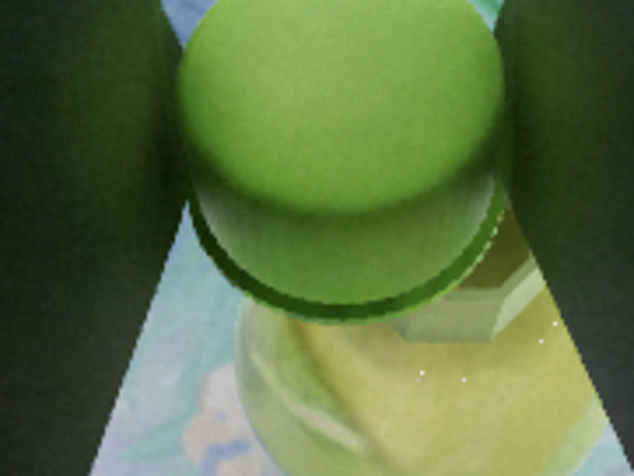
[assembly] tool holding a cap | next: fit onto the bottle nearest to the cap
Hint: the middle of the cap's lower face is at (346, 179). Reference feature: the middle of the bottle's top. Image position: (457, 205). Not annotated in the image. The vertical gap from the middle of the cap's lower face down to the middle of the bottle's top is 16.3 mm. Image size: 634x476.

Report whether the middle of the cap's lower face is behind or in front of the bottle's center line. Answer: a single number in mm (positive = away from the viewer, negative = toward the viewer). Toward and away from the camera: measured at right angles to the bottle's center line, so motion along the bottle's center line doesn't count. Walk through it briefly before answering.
Lower end at (346, 179), bottle at (457, 205)
Gap along the axis ≈ 16.3 mm
Pushed straight on, it lands at (347, 244)
Its miss has a component of 46.4 px toward the viewer
Scale that way ≈ 7.41 px/mm
Offset = 46.4 / 7.41 = 6.3 mm
Answer: -6.3
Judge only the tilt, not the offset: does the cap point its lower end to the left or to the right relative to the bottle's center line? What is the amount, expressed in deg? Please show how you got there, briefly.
Lower end at (346, 179)
10 mm back along its center line: (343, 128)
If it were straight, that would be at (345, 130)
The difference has a component of 2.2 px to the left
At about 10.55 px/mm, that's 2.2 / 10.55 = 0.2 mm
Its upper end leans asin(0.2 / 10) = 1° that way, so its lower end points to the right
Answer: Right, 1 degree
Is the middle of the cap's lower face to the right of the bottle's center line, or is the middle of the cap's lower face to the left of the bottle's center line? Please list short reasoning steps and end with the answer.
Lower end at (346, 179), bottle at (457, 205)
Gap along the axis ≈ 16.3 mm
Pushed straight on, it lands at (347, 244)
Its miss has a component of 105.6 px to the left
Scale that way ≈ 8.5 px/mm
Offset = 105.6 / 8.5 = 12.4 mm
Answer: Left
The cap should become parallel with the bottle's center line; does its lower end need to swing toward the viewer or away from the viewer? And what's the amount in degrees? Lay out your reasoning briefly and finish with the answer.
If it were straight, the cap would be seen about 28° from end-on
It's seen about 30° from end-on
Its upper end leans 30 - 28 = 2° away from the viewer, so its lower end points toward the viewer
Answer: Away, 2 degrees
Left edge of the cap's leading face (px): (188, 163)
